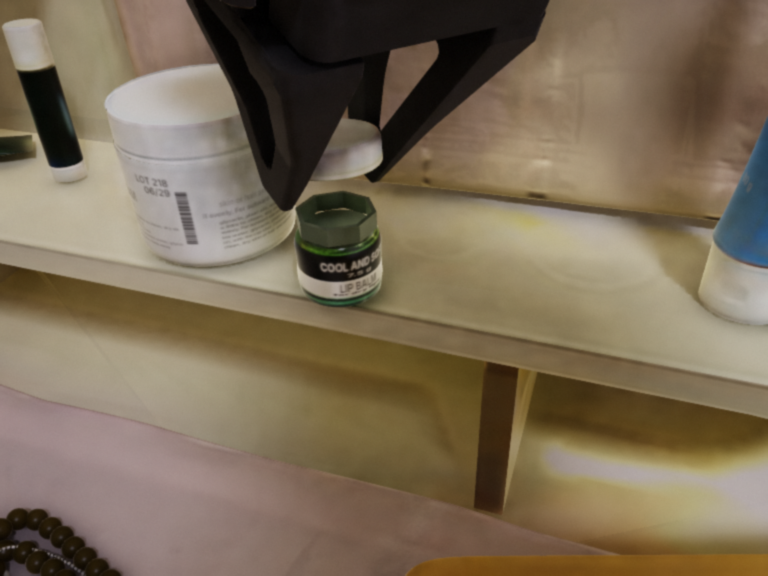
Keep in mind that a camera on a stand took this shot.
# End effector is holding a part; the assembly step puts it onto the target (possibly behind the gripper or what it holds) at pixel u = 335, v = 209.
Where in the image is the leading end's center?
x=331, y=161
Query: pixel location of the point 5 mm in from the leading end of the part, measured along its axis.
x=330, y=146
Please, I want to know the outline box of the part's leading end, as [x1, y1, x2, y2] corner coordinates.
[280, 143, 382, 182]
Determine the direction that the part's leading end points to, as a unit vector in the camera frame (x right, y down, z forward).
[0.06, 0.85, 0.53]
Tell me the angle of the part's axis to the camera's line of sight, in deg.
69°
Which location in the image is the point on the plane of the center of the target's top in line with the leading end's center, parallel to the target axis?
x=335, y=210
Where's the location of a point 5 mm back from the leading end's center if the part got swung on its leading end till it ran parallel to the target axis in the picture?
x=330, y=146
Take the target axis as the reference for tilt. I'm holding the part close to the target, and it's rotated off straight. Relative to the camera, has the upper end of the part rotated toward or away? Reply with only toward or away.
away
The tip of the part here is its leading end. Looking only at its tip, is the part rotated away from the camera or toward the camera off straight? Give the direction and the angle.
Toward the camera, 4°
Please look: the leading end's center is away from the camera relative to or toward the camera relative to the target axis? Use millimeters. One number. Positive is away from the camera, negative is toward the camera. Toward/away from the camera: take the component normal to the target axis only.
-0.4
